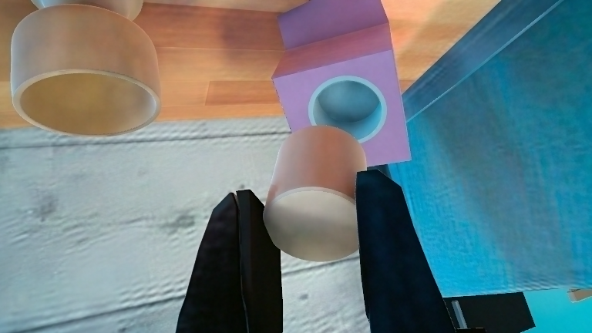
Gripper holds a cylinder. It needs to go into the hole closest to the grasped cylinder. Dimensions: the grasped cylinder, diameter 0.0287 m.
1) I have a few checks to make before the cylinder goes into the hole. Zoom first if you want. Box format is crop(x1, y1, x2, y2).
crop(230, 0, 520, 290)
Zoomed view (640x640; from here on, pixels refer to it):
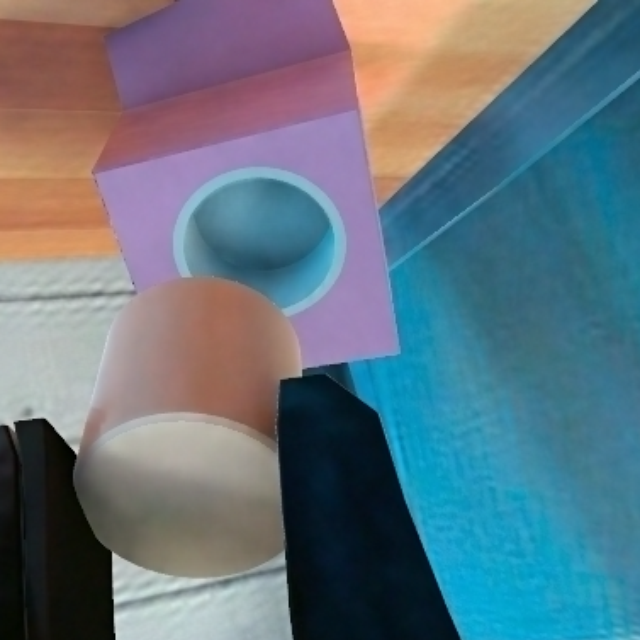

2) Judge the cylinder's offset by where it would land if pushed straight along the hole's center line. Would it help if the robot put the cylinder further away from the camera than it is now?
Yes

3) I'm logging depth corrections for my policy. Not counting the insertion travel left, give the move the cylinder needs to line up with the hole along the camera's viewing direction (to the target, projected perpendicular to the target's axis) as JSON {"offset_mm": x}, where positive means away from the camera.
{"offset_mm": 6.1}

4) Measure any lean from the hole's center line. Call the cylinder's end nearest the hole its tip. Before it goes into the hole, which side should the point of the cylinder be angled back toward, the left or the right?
It should be angled back toward the right.

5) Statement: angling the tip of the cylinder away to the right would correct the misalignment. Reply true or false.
true

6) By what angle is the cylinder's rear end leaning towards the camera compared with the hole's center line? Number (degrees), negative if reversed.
-0.2

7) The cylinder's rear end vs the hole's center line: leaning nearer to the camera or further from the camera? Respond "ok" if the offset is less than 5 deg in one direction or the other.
ok

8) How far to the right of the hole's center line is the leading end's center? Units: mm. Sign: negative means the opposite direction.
-6.7

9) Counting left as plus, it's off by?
6.7 mm

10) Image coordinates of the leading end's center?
[201, 360]

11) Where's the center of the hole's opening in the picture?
[257, 248]

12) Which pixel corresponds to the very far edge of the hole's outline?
[248, 311]

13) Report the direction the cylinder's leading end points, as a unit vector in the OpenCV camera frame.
[0.11, -0.61, 0.79]

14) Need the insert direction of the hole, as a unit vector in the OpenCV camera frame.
[0.16, -0.60, 0.78]

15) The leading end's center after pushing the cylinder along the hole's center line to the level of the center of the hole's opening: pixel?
[227, 216]

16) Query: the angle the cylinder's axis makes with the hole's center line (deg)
3.1 deg
